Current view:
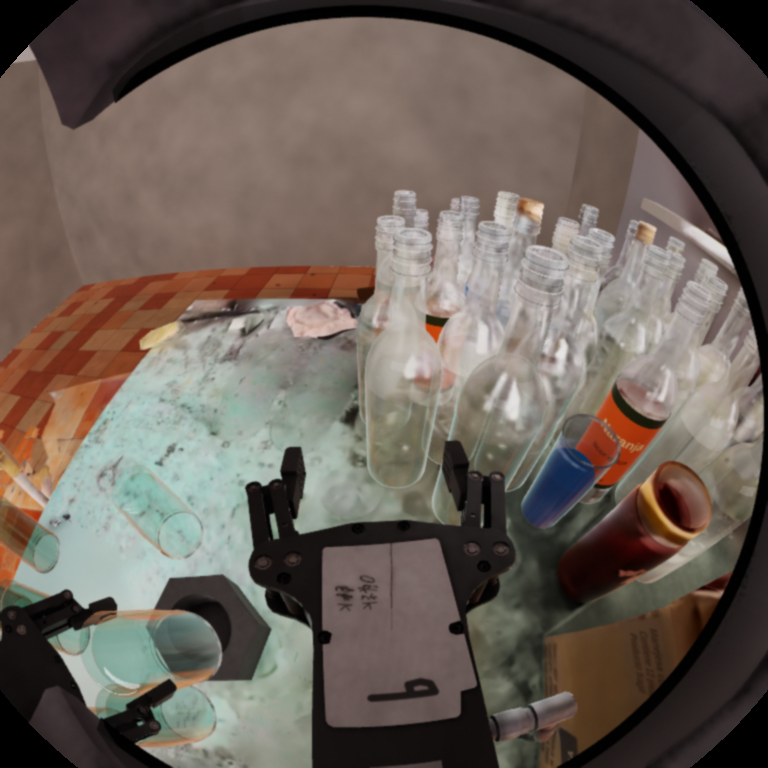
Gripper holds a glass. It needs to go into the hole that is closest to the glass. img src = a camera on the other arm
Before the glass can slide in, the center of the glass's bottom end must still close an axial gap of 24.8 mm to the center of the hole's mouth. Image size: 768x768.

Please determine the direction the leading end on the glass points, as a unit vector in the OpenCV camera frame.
[-0.12, 0.61, 0.78]
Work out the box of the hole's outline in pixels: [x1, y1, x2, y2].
[167, 593, 231, 661]
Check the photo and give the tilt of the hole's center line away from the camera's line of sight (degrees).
28 degrees
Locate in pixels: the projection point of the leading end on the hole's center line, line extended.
(185, 622)
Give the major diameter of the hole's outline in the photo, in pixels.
69 px
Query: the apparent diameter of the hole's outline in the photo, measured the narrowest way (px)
63 px
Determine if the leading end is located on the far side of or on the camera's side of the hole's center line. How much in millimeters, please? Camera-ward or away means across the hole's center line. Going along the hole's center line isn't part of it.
camera's side, 5.7 mm
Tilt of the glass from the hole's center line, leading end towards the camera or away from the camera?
away
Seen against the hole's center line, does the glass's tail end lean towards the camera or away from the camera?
towards
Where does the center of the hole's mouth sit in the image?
(197, 627)
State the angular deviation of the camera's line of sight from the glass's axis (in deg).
25 degrees
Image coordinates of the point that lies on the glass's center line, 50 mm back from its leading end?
(158, 650)
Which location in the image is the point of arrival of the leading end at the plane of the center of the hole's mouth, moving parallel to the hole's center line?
(199, 649)
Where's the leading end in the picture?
(186, 646)
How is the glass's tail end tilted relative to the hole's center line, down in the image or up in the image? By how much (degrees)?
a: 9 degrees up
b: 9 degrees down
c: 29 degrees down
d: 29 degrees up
b
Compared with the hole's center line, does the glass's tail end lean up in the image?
no
